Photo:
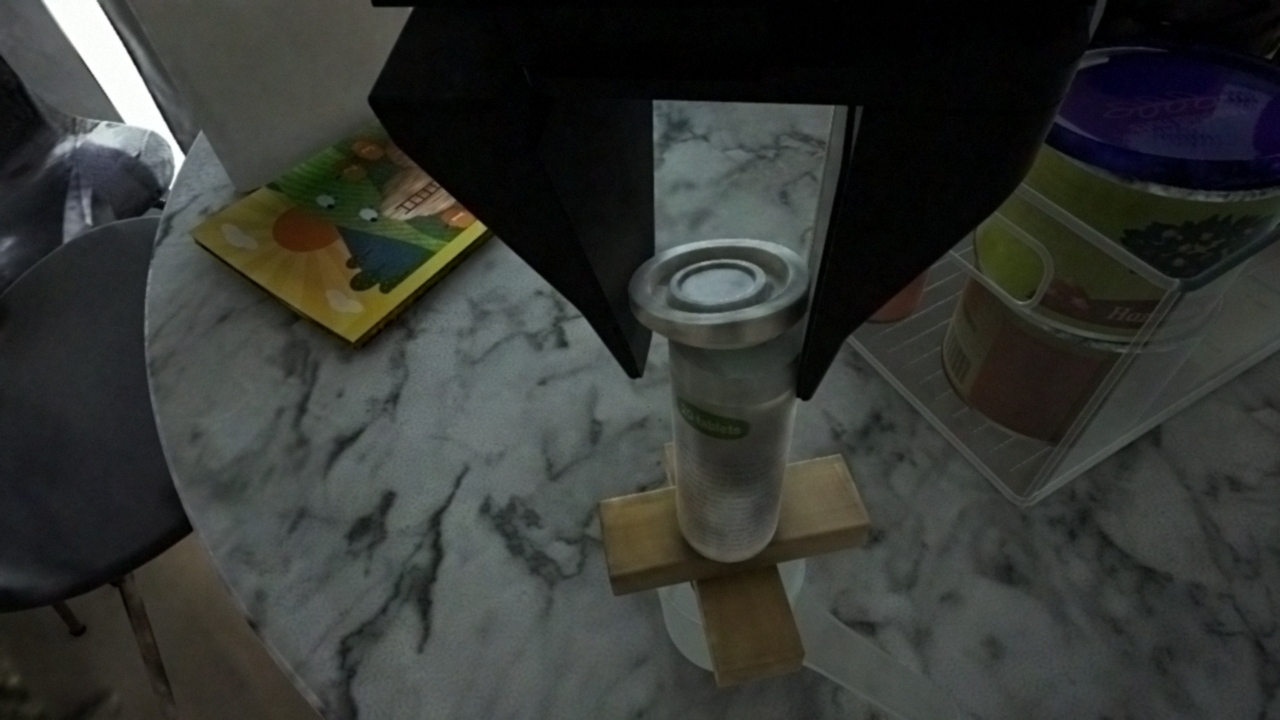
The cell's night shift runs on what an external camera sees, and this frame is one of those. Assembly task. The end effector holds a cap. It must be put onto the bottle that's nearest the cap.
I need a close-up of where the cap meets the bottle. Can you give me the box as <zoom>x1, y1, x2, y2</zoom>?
<zoom>550, 170, 870, 490</zoom>
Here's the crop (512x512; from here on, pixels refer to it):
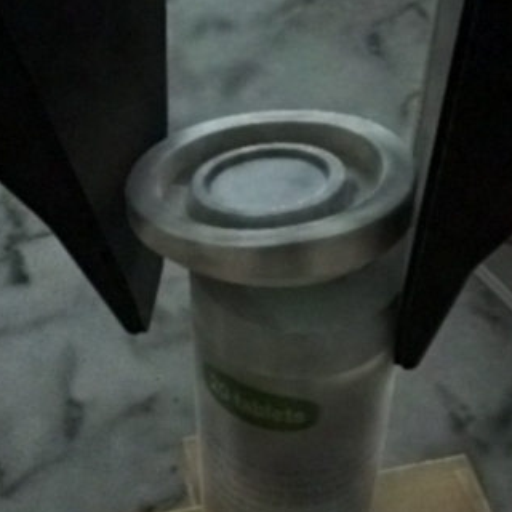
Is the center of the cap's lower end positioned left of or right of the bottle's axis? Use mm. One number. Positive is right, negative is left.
-3.7
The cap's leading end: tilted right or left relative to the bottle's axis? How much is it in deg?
Right, 1 deg
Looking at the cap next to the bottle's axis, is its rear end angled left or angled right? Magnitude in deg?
Left, 1 deg
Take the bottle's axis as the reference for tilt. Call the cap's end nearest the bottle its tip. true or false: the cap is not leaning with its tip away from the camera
true
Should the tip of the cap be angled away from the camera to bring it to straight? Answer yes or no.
yes
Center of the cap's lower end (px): (270, 218)
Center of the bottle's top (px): (299, 245)
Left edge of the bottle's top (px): (187, 241)
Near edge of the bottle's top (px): (297, 333)
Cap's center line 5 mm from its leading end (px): (270, 183)
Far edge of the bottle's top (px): (302, 167)
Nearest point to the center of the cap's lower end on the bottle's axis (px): (301, 217)
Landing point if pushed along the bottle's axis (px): (269, 246)
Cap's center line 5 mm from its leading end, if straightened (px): (271, 188)
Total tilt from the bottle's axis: 13 deg
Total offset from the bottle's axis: 3.8 mm
